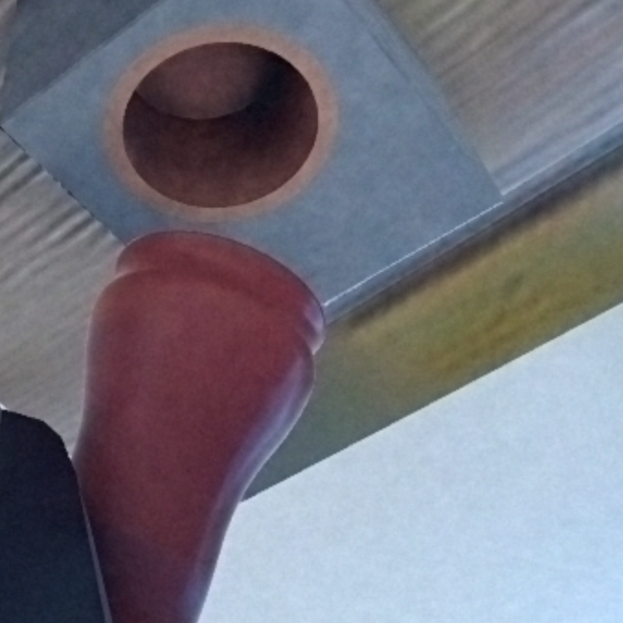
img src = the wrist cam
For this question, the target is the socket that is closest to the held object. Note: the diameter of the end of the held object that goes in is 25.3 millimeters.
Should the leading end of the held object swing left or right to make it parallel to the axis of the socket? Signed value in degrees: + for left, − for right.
24
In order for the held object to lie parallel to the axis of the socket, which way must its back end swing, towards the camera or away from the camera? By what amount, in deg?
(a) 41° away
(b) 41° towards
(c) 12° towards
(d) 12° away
c
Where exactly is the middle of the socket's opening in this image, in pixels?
[219, 129]
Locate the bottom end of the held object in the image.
[218, 296]
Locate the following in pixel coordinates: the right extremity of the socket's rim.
[318, 112]
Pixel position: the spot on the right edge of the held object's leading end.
[328, 317]
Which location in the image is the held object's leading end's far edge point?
[238, 357]
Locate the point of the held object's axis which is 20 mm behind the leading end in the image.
[163, 450]
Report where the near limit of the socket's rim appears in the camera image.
[205, 43]
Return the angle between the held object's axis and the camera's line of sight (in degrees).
57
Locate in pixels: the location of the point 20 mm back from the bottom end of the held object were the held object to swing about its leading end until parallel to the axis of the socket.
[239, 431]
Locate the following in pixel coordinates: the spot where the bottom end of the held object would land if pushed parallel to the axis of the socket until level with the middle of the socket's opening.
[194, 131]
